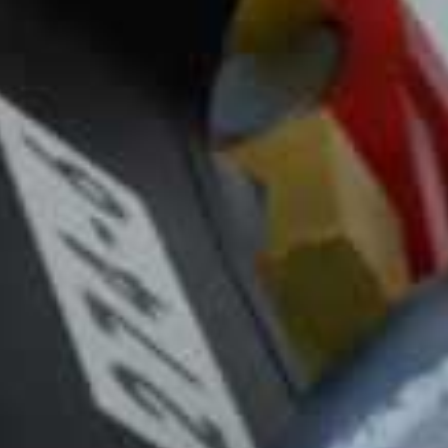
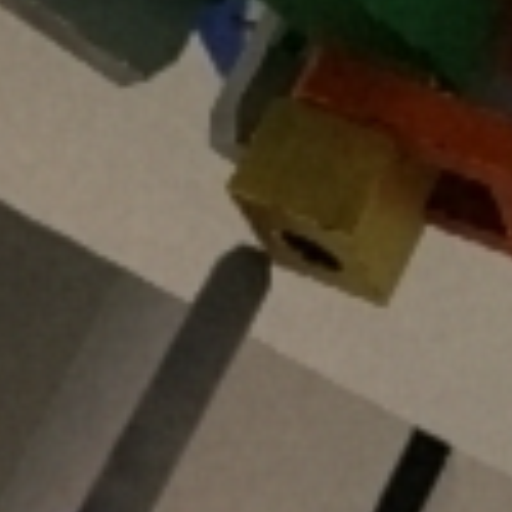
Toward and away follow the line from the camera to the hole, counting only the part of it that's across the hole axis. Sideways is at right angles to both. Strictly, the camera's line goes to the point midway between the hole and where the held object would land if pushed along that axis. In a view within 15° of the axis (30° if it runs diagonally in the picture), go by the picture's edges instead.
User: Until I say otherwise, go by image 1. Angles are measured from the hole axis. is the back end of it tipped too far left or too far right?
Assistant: left
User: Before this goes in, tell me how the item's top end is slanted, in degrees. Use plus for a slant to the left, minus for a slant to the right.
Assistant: +12°
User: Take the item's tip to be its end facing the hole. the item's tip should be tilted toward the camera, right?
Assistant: no
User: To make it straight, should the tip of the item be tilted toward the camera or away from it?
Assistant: The tip should be tilted 11° away from the camera.
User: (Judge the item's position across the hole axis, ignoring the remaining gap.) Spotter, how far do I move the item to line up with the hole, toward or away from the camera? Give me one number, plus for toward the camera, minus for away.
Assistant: -9.1 mm
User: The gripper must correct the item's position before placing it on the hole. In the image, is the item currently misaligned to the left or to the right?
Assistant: To the right
